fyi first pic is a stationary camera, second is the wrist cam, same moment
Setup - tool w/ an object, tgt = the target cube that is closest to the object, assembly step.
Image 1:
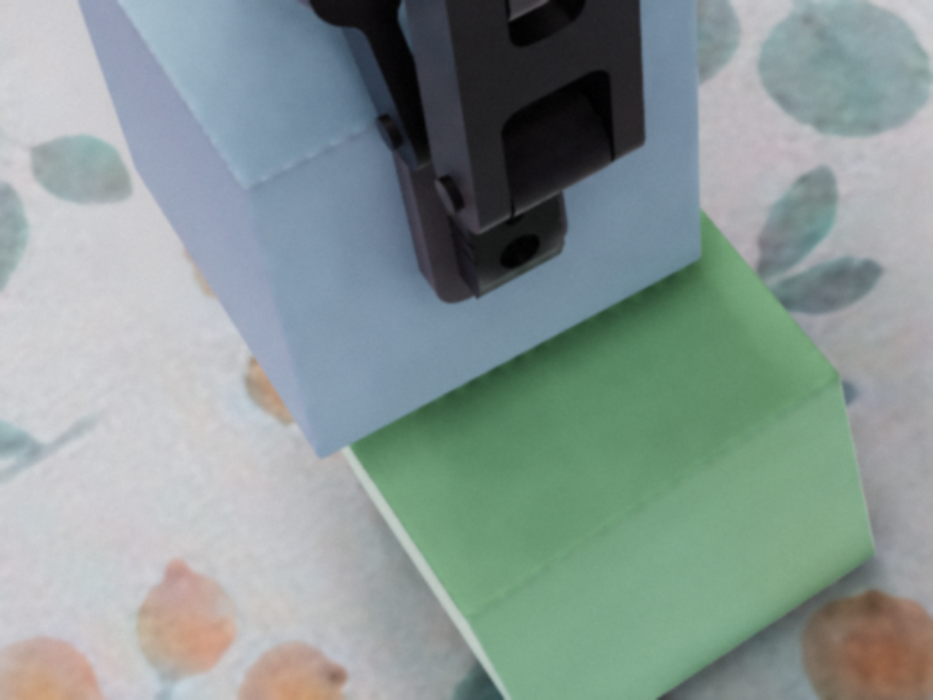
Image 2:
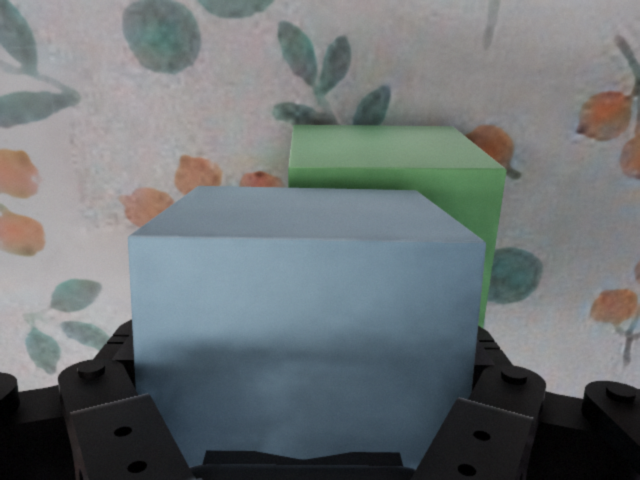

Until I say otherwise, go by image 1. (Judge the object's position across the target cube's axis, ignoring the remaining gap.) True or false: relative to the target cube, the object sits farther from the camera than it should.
True
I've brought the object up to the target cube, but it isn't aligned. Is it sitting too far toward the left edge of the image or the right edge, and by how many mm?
The left edge, 11.2 mm
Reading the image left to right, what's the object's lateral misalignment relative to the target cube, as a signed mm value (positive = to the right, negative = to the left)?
-11.2 mm
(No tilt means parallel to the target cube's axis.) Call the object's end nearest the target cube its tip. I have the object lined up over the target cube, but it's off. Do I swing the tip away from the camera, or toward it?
Away from the camera.
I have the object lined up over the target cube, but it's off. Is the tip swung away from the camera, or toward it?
Toward the camera.
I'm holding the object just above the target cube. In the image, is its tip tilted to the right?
No
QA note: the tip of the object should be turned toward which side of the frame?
Right
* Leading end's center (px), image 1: (410, 213)
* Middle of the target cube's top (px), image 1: (537, 339)
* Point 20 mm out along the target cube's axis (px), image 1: (513, 276)
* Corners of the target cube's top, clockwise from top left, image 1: (254, 307), (604, 86), (843, 373), (463, 621)
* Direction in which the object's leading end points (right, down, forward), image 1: [0.10, 0.56, 0.82]
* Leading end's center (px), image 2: (305, 293)
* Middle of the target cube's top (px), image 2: (390, 268)
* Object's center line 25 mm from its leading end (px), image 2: (305, 322)
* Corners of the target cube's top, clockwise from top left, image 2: (286, 165), (508, 168), (480, 357), (287, 356)
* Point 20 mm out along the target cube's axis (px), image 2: (400, 295)
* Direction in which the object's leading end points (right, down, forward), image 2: [-0.02, -0.24, 0.97]
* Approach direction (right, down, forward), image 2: [-0.02, -0.37, 0.93]
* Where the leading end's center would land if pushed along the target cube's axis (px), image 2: (305, 282)
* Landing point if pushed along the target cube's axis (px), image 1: (422, 238)
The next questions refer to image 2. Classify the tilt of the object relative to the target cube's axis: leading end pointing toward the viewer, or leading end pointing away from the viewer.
Away
